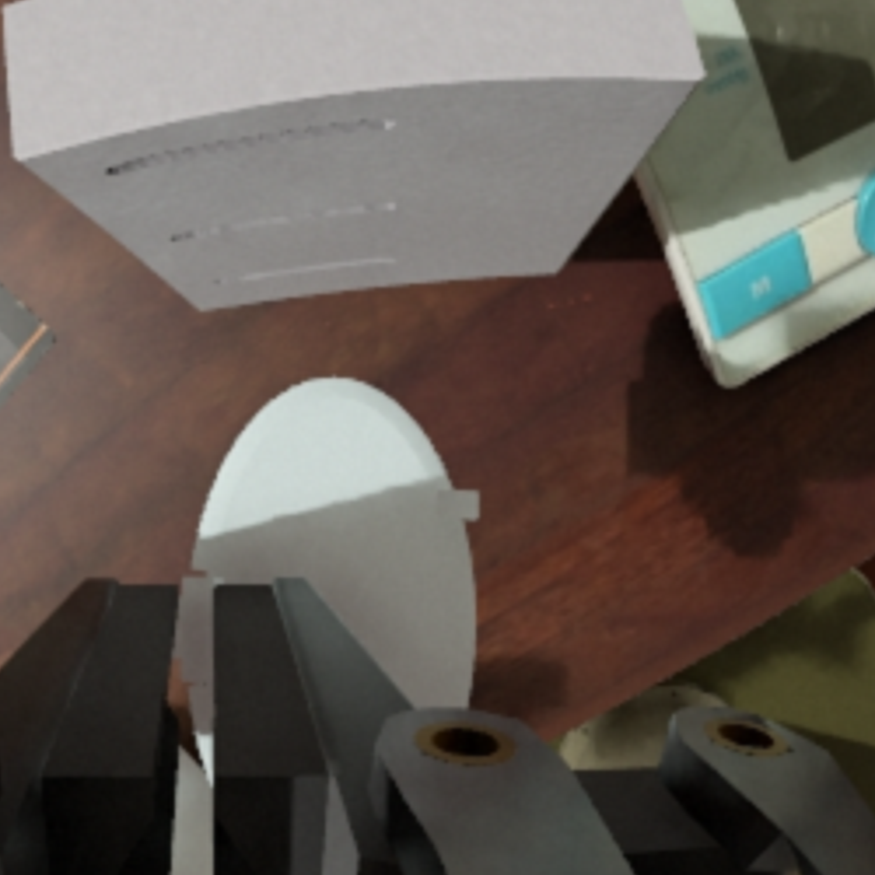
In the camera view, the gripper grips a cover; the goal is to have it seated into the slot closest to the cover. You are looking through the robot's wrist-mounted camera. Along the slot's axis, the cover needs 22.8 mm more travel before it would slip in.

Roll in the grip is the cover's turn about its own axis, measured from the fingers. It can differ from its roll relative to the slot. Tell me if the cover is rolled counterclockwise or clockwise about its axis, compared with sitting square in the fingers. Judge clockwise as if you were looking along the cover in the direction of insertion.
counterclockwise
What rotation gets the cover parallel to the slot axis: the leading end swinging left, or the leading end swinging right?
left
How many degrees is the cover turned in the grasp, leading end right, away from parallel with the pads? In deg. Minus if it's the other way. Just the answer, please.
1
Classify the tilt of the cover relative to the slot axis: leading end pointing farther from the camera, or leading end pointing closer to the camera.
farther
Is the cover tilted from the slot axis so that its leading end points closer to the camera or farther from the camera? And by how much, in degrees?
farther, 8°
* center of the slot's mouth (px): [281, 219]
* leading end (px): [335, 378]
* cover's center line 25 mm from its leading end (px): [332, 562]
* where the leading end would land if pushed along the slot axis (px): [312, 220]
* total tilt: 10°
